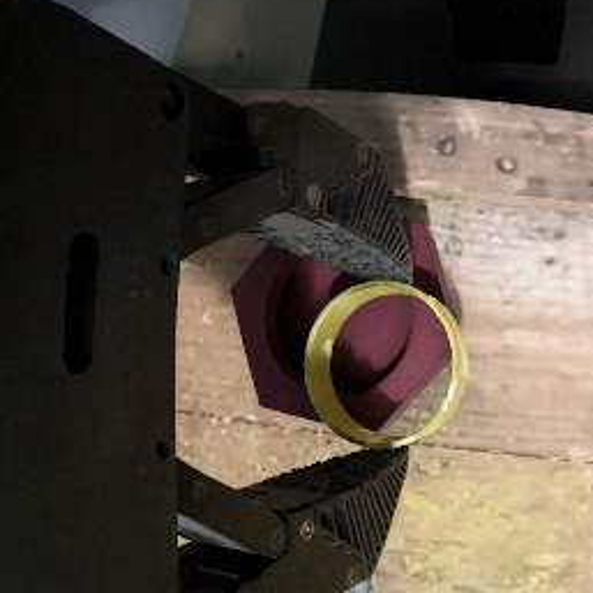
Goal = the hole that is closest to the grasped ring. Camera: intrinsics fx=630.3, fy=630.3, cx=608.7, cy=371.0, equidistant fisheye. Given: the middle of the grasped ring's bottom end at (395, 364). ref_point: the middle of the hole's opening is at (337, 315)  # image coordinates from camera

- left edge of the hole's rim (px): (263, 316)
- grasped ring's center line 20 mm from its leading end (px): (378, 364)
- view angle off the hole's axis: 16.3 degrees
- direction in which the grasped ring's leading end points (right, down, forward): [-0.08, 0.00, 1.00]
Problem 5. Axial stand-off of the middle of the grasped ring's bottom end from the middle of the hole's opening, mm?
Can't tell exactly at this size: about 0 to 15 mm. A closer look would settle it.
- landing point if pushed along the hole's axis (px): (397, 364)
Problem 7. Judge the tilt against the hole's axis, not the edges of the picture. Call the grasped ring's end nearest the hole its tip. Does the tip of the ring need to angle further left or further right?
Further left
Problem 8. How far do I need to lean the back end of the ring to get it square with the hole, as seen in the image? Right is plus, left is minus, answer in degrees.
4.3°
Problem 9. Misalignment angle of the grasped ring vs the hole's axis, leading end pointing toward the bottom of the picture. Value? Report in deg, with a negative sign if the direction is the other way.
1.1
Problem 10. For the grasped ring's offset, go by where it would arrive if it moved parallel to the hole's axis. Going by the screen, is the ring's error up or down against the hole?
The error is down on the screen.
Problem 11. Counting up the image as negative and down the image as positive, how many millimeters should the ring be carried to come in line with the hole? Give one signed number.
-17.3 mm
